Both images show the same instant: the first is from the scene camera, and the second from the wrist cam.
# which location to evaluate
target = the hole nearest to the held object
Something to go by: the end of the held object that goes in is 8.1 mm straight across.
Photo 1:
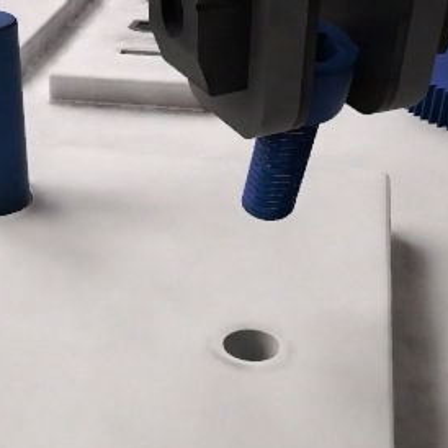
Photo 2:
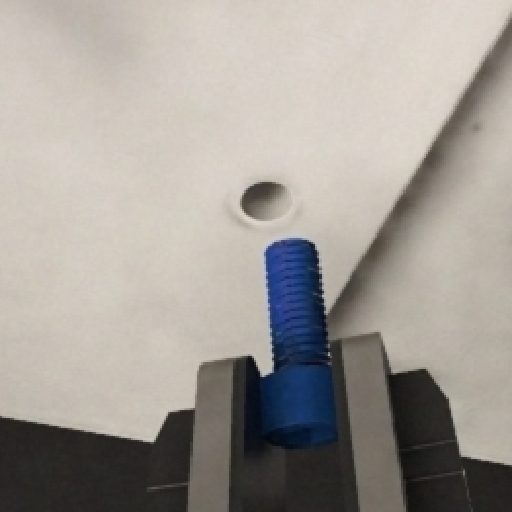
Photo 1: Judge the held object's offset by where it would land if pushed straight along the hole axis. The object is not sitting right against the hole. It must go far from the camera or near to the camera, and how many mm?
Near to the camera, by 9 mm.
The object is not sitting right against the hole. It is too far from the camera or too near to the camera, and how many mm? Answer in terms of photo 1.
Too far from the camera, by 9 mm.
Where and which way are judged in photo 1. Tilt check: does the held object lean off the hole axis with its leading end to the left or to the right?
left
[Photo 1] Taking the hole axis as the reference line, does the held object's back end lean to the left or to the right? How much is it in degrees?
right, 7°
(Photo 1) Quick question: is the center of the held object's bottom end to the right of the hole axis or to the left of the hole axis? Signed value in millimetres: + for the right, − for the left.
0
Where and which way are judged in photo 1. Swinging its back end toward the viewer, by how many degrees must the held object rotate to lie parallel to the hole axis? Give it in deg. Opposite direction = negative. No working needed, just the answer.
-17
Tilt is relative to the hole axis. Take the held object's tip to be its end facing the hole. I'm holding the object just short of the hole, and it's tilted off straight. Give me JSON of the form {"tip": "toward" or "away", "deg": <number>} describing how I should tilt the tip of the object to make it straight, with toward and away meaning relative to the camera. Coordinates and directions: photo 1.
{"tip": "toward", "deg": 17}
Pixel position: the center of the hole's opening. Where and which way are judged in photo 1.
(251, 344)
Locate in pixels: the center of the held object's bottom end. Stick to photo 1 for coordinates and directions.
(267, 204)
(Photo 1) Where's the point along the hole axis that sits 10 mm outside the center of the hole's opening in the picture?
(257, 290)
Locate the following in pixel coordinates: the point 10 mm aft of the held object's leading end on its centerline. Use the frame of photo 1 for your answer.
(281, 153)
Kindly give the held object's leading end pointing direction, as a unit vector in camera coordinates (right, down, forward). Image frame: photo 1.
[-0.07, 0.57, 0.82]
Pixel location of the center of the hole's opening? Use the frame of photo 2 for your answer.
(266, 202)
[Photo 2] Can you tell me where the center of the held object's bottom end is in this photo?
(291, 250)
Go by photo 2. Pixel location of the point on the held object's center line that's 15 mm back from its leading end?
(300, 344)
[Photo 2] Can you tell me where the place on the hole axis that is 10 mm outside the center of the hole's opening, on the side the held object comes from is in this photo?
(269, 243)
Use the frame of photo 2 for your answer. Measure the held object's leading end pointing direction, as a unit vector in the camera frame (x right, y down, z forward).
[-0.08, -0.84, 0.54]
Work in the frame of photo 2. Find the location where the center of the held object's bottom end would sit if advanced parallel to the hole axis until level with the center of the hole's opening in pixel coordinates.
(284, 165)
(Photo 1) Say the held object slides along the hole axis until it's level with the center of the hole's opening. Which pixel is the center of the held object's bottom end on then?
(256, 315)
